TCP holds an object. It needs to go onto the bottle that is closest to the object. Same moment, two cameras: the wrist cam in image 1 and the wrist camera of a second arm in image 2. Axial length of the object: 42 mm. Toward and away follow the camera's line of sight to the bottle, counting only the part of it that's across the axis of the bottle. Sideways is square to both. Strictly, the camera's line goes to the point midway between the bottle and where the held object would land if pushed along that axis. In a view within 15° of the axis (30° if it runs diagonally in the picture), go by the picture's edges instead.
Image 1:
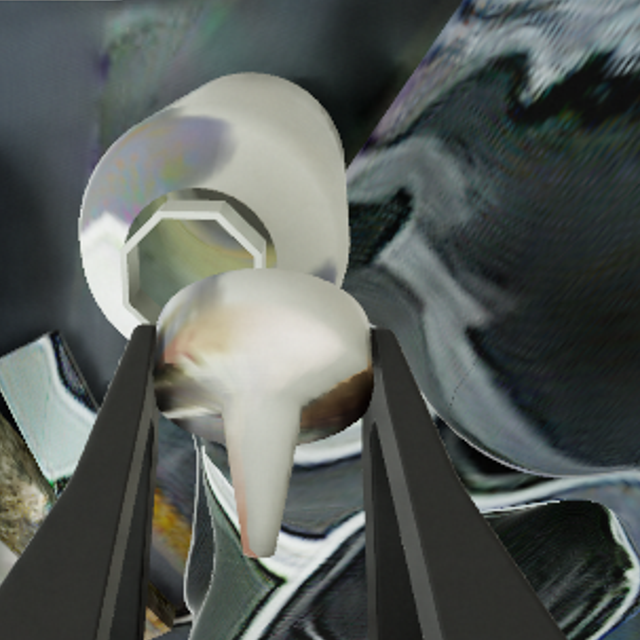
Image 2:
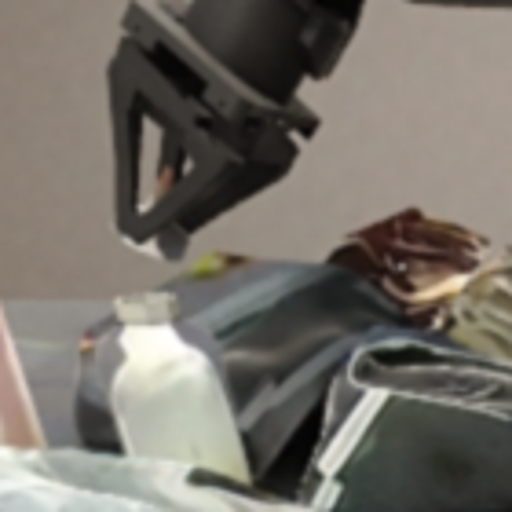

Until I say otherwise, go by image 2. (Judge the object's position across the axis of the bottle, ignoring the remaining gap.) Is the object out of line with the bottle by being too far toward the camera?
No
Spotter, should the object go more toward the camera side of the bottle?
Yes
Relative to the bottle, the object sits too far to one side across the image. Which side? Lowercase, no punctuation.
right
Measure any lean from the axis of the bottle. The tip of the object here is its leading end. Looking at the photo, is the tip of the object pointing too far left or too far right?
It's pointing too far left.
